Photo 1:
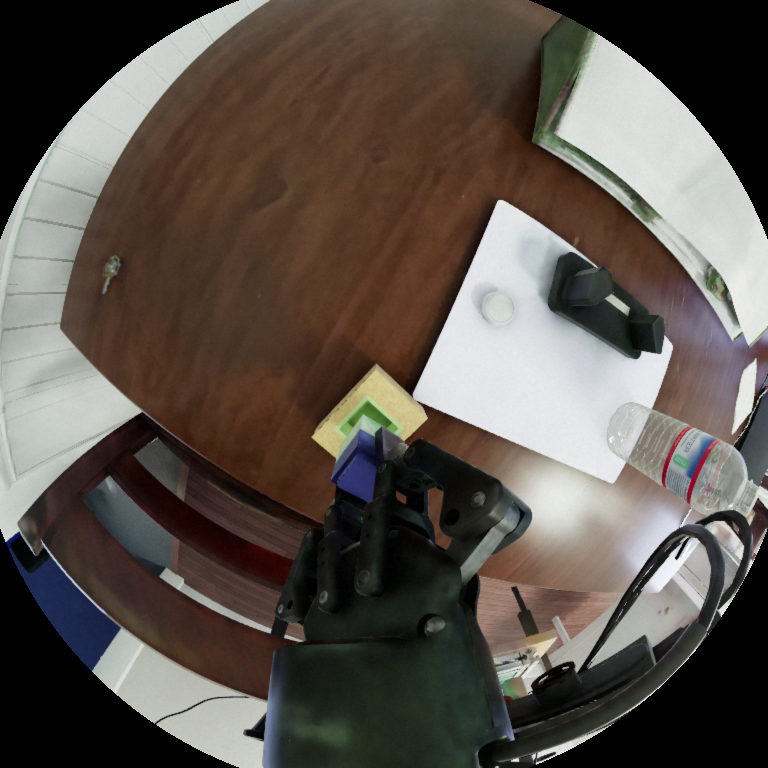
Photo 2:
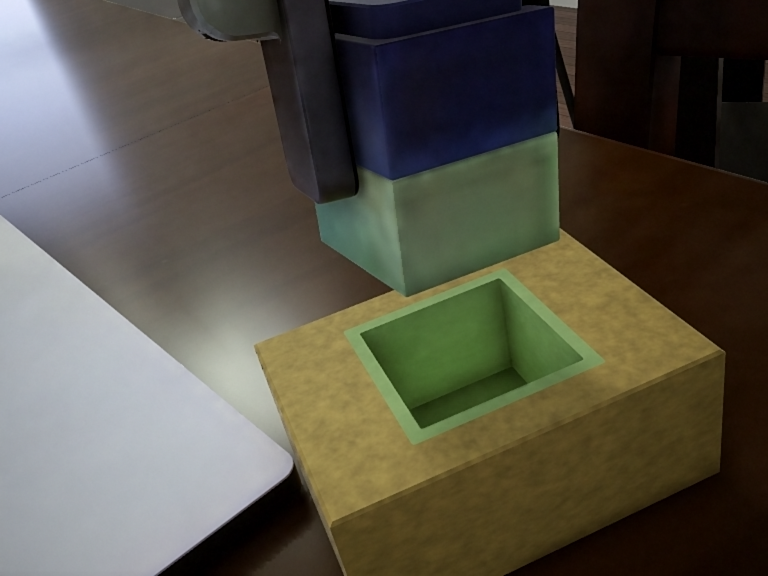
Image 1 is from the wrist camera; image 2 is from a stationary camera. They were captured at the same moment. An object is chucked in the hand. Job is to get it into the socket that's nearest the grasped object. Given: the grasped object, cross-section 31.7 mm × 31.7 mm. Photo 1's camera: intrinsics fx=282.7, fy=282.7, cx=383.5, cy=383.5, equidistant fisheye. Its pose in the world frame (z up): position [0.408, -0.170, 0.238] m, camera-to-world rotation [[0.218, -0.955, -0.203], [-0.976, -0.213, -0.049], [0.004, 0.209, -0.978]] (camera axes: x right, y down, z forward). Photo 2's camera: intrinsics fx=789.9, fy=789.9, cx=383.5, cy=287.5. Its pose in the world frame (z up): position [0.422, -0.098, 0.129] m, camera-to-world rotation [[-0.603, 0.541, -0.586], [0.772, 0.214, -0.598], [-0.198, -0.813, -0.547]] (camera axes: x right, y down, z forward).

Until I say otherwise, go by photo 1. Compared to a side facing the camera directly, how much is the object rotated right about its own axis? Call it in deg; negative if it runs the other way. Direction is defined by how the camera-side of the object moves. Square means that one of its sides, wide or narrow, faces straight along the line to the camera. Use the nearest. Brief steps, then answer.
Across its leading end, its midline runs from [350, 430] to [388, 452]
Square to the camera, that would run from [347, 439] to [392, 444]
So it's rolled about 27° right
Answer: +27

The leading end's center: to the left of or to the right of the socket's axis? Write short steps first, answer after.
Leading end at [370, 441], socket at [368, 429]
Gap along the axis ≈ 24.0 mm
Pushed straight in, it lands at [371, 429]
Its miss has a component of 2.8 px right
Scale that way ≈ 1.28 px/mm
Offset = 2.8 / 1.28 = 2.2 mm
Answer: Right

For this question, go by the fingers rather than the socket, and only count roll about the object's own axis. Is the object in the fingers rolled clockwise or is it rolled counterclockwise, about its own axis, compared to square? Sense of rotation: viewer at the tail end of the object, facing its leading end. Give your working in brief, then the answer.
Across its leading end, its midline runs from [350, 430] to [388, 452]
Square in the fingers, that would run from [352, 428] to [386, 454]
So it's rolled about 9° counterclockwise
Answer: Counterclockwise

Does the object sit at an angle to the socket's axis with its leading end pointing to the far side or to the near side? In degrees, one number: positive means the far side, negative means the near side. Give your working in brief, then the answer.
If it were straight, the object would be seen about 24° from end-on
It's seen about 33° from end-on
Its tail end leans 33 - 24 = 9° to the far side, so its leading end points to the near side
Answer: -9

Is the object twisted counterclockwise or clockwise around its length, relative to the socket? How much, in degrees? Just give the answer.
10° counterclockwise

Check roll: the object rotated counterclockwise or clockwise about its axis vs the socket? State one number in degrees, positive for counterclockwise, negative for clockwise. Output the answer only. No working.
+10

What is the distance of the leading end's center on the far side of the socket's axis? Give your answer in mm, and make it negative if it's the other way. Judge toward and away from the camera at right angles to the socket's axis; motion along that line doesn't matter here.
+0.1
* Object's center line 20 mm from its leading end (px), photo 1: [368, 458]
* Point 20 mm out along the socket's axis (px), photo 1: [367, 439]
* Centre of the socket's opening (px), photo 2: [464, 345]
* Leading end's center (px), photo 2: [435, 241]
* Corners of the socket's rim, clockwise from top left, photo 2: [359, 333], [499, 277], [584, 359], [421, 429]
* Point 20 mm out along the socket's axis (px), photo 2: [448, 261]
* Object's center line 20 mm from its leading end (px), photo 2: [424, 134]
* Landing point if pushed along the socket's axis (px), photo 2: [455, 343]
